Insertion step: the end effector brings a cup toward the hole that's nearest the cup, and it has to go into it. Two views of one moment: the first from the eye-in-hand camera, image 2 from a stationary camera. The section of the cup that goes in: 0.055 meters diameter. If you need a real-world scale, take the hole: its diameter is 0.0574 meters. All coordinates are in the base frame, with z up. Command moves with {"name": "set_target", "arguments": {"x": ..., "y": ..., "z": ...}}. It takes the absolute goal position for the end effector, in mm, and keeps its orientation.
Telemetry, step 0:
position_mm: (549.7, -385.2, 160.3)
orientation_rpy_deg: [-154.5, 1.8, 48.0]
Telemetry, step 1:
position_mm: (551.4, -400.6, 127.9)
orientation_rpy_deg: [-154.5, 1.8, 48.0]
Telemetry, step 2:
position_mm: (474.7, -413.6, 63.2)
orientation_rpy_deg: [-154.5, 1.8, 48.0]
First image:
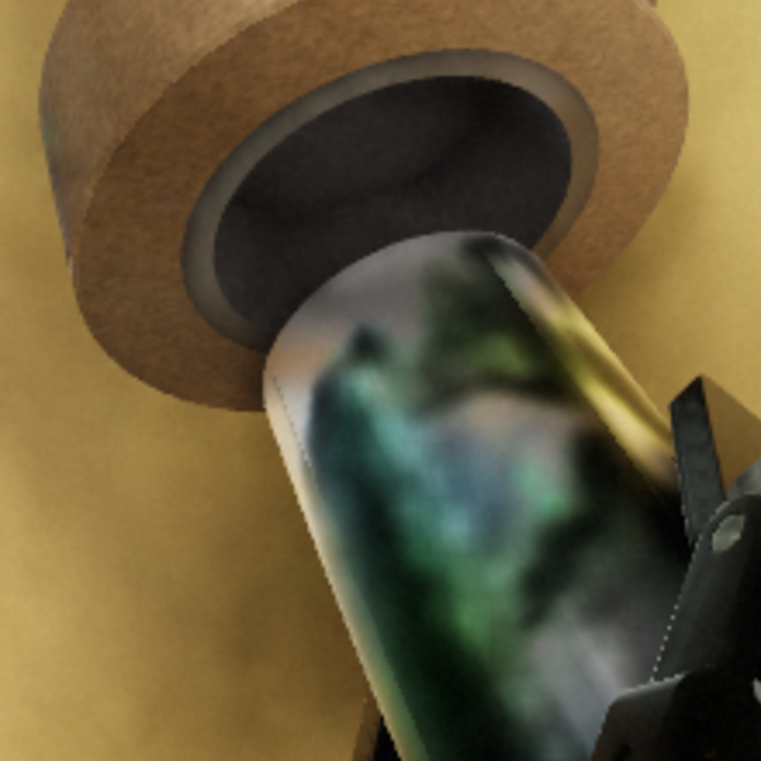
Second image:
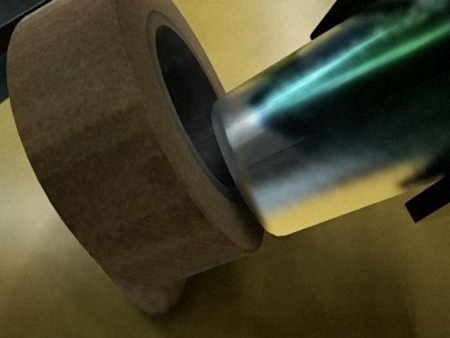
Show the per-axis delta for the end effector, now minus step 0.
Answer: (-75.0, -28.4, -97.1)
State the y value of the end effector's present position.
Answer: -413.6 mm
